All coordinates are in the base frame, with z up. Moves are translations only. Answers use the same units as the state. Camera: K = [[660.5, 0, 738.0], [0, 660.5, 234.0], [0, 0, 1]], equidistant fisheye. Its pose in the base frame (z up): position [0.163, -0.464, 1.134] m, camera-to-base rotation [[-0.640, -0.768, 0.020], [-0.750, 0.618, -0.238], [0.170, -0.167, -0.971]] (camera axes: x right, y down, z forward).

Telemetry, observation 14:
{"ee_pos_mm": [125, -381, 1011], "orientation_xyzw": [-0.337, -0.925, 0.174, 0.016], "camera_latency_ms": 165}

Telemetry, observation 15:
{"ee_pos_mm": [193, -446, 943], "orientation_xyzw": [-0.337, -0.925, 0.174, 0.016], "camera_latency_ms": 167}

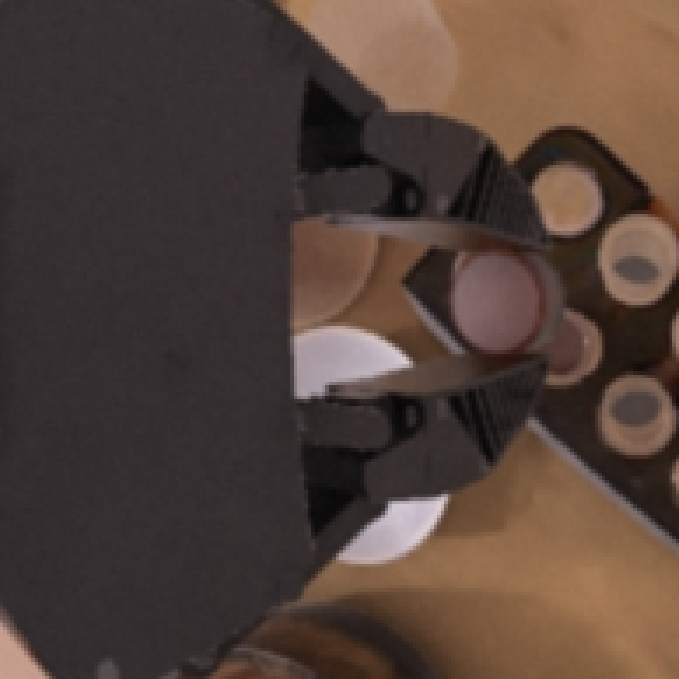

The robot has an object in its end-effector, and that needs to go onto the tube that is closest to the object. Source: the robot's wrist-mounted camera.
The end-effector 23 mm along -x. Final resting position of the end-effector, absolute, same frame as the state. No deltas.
[170, -446, 943]
